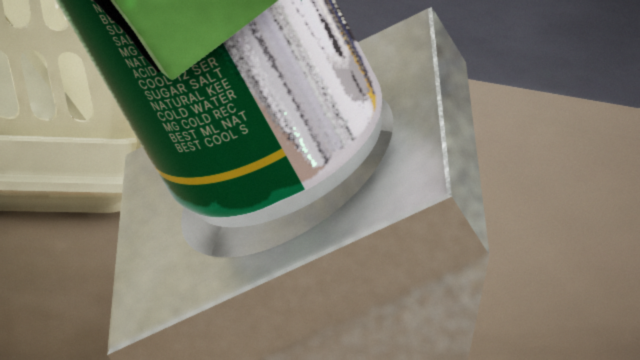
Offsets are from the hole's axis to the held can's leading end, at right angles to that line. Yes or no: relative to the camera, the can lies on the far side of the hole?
No
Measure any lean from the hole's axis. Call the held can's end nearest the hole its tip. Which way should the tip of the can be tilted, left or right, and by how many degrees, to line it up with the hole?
Right, 4 degrees
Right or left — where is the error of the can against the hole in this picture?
Right
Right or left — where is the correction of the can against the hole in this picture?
Left
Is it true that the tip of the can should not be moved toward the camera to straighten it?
Yes
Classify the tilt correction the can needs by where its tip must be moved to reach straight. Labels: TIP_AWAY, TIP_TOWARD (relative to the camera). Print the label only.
TIP_AWAY
